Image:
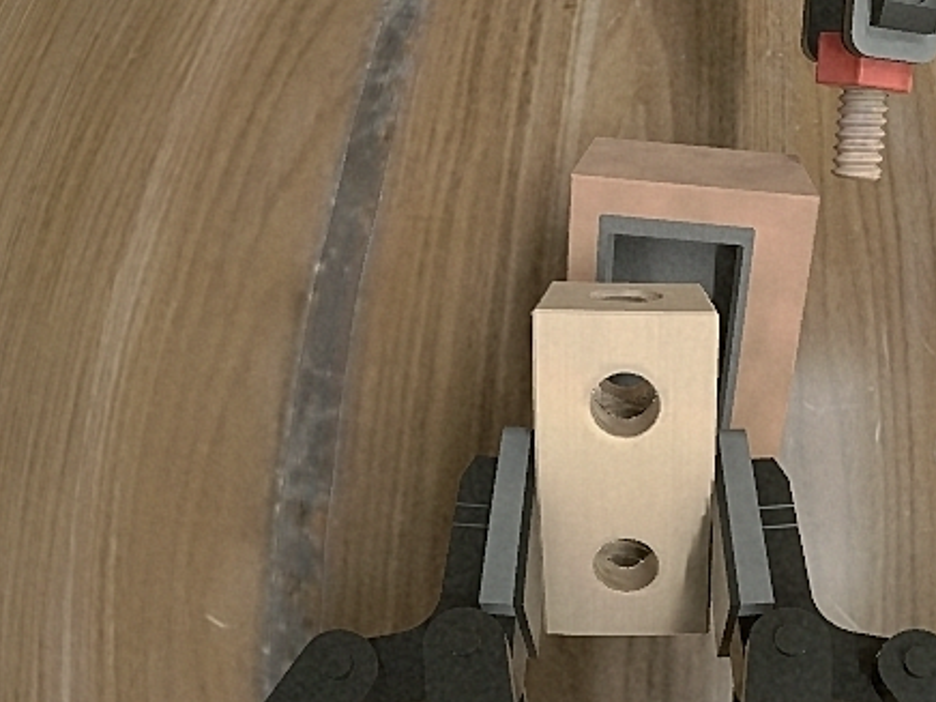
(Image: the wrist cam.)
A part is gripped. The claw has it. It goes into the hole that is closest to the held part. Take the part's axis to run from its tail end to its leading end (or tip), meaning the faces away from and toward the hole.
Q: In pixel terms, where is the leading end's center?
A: [625, 430]
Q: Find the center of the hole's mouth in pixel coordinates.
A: [665, 361]
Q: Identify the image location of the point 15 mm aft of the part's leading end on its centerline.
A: [625, 457]
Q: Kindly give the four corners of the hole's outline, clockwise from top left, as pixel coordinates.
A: [607, 232], [744, 245], [716, 470], [596, 459]
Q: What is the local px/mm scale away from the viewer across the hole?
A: 3.6
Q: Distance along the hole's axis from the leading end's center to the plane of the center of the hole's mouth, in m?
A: 0.0302 m
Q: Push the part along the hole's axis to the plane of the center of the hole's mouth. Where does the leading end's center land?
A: [636, 360]
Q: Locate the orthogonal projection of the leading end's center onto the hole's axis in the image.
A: [658, 431]
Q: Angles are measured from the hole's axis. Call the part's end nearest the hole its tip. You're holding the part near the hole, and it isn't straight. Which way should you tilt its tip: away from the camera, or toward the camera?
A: toward
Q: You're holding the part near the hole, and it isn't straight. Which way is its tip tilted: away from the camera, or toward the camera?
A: away
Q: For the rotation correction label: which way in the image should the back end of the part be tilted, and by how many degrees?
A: Left, 4°
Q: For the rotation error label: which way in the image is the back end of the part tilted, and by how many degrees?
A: Right, 4°
